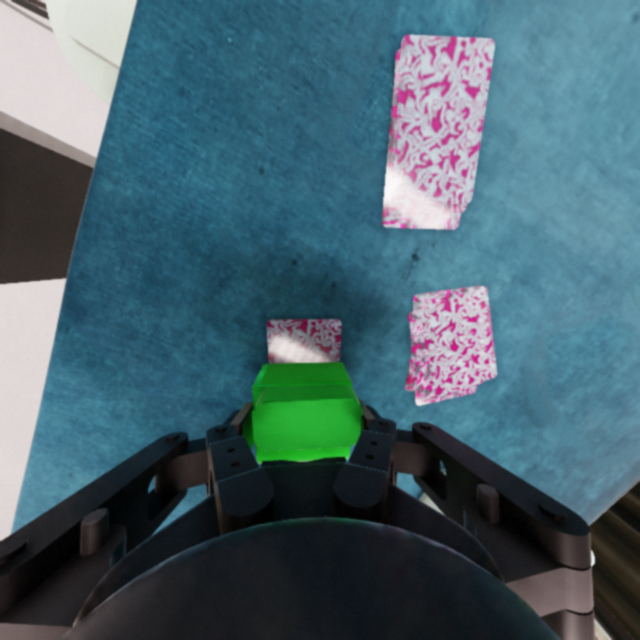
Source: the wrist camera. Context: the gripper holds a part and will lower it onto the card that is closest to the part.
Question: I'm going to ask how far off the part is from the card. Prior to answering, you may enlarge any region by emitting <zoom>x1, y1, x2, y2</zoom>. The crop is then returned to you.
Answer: <zoom>190, 280, 410, 500</zoom>
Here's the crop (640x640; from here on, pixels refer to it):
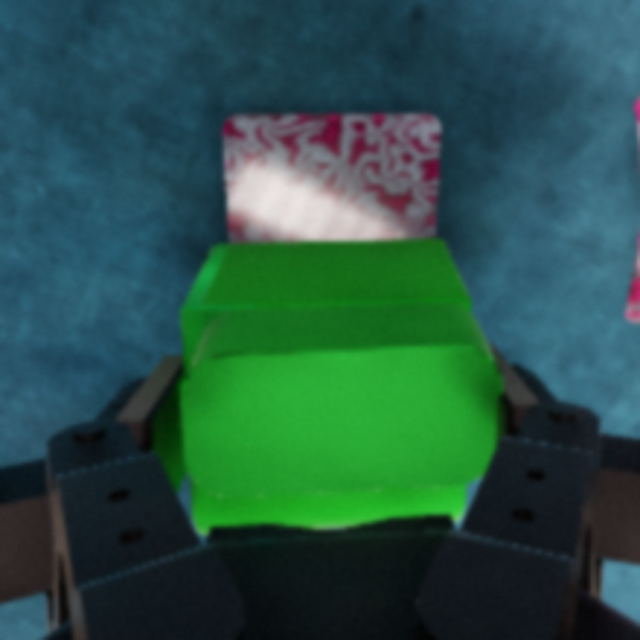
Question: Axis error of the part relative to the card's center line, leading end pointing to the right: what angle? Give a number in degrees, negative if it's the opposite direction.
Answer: 1.0
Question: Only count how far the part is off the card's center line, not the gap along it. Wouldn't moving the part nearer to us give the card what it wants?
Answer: Yes
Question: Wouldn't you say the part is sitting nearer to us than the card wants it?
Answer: No
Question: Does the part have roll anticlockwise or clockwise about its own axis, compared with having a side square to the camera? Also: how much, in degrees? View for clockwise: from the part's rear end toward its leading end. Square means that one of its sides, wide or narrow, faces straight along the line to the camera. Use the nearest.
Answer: 1.5° anticlockwise
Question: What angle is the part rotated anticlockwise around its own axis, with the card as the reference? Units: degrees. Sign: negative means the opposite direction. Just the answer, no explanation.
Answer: 0.6
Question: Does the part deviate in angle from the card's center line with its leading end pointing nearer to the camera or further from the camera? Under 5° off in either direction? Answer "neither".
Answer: further
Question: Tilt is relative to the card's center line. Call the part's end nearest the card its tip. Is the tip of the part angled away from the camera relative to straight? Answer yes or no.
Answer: yes
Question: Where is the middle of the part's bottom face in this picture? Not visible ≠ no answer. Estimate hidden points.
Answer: [331, 349]
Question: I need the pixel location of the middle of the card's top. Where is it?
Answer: [333, 264]
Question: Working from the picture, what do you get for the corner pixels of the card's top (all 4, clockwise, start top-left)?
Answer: [221, 114], [442, 113], [429, 391], [236, 399]
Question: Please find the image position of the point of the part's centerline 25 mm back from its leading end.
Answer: [330, 406]
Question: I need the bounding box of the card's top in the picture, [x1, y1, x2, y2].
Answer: [221, 113, 442, 399]
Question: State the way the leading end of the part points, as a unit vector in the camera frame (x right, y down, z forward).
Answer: [-0.07, -0.17, 0.98]
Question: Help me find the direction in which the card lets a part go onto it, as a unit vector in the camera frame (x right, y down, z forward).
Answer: [-0.08, -0.28, 0.96]
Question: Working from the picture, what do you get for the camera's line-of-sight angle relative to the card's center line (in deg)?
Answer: 29.3
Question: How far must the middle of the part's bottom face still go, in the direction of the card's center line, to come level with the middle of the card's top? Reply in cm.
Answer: 1.0 cm
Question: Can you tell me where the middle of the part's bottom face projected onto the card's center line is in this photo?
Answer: [334, 283]
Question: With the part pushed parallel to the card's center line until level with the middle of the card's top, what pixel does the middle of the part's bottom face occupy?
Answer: [330, 327]
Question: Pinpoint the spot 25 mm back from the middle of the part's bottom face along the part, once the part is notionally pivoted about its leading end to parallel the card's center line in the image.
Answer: [332, 416]
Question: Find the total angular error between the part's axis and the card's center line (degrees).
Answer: 6.5
